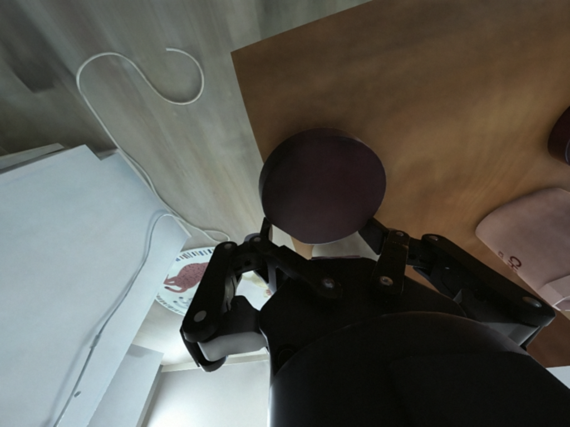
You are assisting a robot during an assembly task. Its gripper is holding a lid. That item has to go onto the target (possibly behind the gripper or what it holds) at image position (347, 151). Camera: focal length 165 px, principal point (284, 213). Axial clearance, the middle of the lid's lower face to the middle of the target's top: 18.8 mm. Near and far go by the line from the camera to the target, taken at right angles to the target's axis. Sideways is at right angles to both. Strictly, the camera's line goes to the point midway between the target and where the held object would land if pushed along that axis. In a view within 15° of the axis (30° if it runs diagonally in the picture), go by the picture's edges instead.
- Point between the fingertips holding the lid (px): (312, 219)
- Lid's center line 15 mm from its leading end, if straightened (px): (319, 202)
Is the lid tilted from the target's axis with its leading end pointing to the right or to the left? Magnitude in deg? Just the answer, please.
Right, 1°
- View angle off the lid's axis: 37°
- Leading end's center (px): (315, 192)
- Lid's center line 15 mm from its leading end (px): (319, 203)
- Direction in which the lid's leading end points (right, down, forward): [-0.05, -0.67, 0.74]
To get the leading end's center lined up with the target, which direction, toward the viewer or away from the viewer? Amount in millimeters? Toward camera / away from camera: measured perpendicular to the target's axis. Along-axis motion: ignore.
Toward, 5.3 mm
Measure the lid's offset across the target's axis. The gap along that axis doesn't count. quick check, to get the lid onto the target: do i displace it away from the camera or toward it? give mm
toward the camera, 5.3 mm
